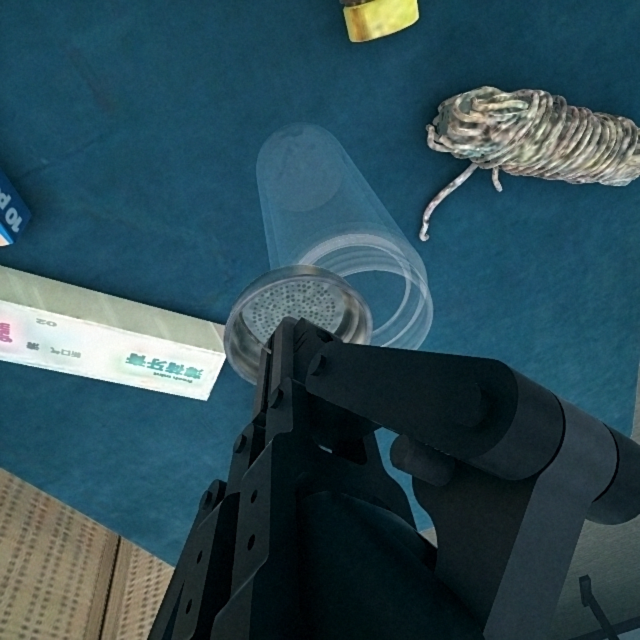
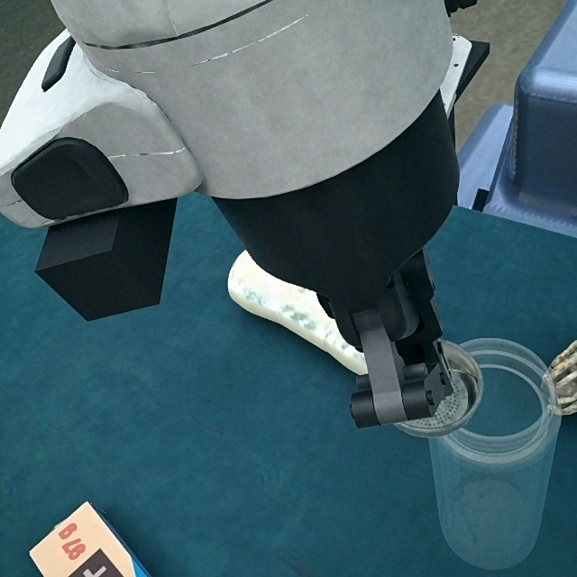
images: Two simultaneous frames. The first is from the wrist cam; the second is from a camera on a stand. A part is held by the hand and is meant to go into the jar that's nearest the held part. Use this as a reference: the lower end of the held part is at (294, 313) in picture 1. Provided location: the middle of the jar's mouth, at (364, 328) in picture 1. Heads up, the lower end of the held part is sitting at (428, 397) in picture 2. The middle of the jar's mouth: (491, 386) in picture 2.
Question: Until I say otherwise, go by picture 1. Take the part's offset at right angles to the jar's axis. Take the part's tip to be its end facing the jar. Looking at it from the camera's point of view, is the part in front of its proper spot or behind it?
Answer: front

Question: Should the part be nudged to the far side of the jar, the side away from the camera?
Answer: Yes

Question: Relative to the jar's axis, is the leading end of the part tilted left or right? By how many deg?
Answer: left, 1 degree
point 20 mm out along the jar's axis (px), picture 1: (377, 362)
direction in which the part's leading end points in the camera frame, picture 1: [-0.18, -0.61, 0.77]
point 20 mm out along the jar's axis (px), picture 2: (491, 364)
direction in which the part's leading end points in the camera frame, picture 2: [0.20, 0.62, 0.76]
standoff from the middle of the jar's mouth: 3 mm
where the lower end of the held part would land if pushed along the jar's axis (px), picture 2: (428, 400)
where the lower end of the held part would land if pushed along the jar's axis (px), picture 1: (293, 308)
